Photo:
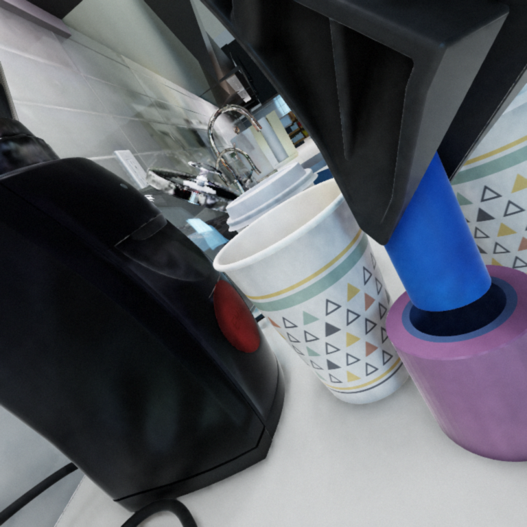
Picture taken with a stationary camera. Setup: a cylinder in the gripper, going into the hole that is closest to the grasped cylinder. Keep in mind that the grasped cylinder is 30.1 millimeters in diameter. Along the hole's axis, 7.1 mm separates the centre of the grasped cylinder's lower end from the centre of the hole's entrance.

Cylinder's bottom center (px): [449, 290]
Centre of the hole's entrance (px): [453, 306]
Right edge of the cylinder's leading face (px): [489, 277]
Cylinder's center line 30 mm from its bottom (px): [420, 226]
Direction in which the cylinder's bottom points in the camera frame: [0.50, 0.84, 0.22]
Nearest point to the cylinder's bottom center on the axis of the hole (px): [447, 292]
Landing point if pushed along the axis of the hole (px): [455, 303]
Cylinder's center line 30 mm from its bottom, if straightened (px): [419, 228]

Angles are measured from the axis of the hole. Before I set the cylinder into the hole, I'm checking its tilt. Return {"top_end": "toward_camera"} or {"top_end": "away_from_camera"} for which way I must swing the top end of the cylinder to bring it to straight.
{"top_end": "toward_camera"}

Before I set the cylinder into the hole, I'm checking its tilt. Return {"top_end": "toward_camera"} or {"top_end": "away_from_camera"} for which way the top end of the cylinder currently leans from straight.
{"top_end": "away_from_camera"}

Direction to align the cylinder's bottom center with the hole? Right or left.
Left

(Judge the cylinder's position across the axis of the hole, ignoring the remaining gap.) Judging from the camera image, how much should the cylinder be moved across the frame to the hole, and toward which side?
0.9 mm toward the left

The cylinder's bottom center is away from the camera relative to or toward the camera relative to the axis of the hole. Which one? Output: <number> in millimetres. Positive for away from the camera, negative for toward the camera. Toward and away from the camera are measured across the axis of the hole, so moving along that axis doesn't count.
1.4
